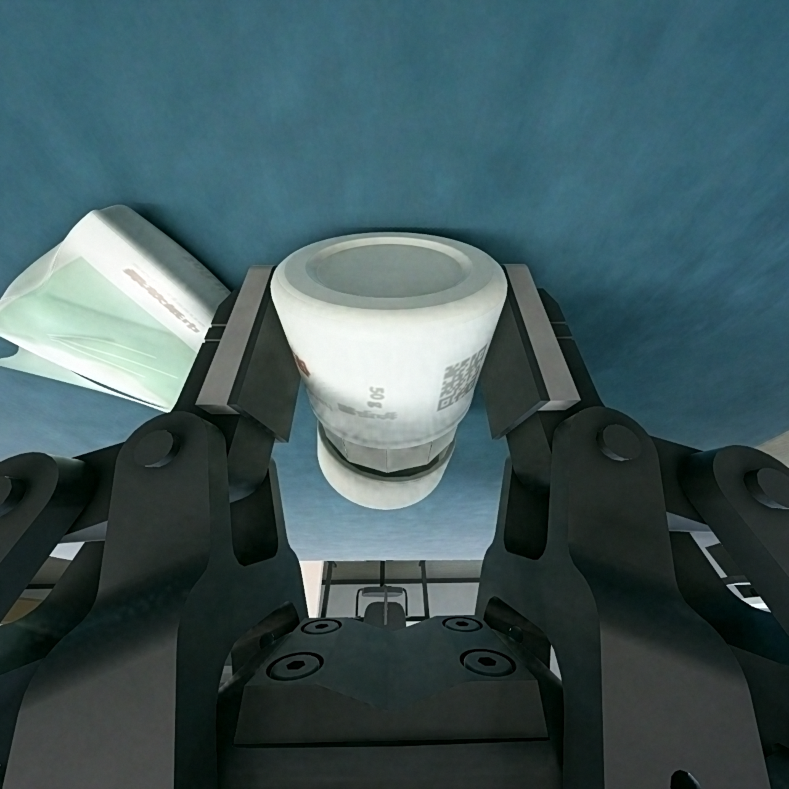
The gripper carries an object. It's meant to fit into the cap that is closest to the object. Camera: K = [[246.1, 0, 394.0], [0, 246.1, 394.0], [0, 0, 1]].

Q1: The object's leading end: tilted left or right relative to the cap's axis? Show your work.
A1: Leading end at (390, 410)
30 mm back along its center line: (390, 337)
If it were straight, that would be at (407, 334)
The difference has a component of 15.7 px left
At about 3.72 px/mm, that's 15.7 / 3.72 = 4.2 mm
Its tail end leans asin(4.2 / 30) = 8° that way, so its leading end points right
Answer: right
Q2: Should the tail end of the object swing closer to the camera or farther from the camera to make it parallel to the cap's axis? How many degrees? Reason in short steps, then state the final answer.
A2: Leading end at (390, 410)
30 mm back along its center line: (390, 337)
If it were straight, that would be at (407, 334)
The difference has a component of 5.2 px closer to the camera
At about 1.84 px/mm, that's 5.2 / 1.84 = 2.8 mm
Its tail end leans asin(2.8 / 30) = 5° that way, so its leading end points farther from the camera
Answer: farther, 5°
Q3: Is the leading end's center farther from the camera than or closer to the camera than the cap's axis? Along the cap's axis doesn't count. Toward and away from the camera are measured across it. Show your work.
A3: Leading end at (390, 410), cap at (389, 418)
Gap along the axis ≈ 6.7 mm
Pushed straight in, it lands at (388, 422)
Its miss has a component of 3.9 px closer to the camera
Scale that way ≈ 2.0 px/mm
Offset = 3.9 / 2.0 = 2.0 mm
Answer: closer
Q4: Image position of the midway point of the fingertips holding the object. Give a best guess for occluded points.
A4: (390, 306)
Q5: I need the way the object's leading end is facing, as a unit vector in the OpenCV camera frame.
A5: [0.00, 0.68, 0.73]
